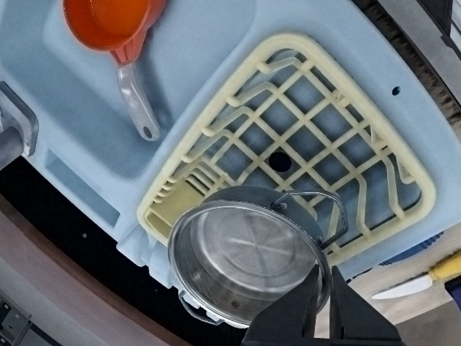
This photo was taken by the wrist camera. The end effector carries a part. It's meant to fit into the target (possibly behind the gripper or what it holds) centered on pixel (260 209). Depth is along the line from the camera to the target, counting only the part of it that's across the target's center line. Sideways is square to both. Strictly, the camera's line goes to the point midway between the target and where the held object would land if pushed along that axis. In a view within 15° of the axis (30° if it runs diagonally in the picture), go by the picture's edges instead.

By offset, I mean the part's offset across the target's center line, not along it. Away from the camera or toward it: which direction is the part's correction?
Toward the camera.
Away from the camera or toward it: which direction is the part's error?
Away from the camera.
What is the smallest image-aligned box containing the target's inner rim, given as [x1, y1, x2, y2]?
[138, 35, 434, 305]
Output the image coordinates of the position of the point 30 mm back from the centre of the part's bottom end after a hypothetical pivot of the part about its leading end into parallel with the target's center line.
x=243, y=278
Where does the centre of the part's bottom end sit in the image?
x=258, y=244
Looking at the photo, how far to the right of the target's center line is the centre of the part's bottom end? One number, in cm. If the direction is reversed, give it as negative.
0.85
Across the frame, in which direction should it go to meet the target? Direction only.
left
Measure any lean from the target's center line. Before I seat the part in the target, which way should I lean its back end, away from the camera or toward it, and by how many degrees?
Away from the camera, by 5 degrees.
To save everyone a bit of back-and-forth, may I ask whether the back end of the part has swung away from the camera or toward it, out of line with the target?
Toward
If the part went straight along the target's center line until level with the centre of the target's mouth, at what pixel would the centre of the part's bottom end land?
x=262, y=235
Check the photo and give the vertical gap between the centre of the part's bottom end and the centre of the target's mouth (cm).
0.94 cm
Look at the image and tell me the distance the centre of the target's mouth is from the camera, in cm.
19.9 cm
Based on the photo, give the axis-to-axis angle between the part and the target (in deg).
5 degrees
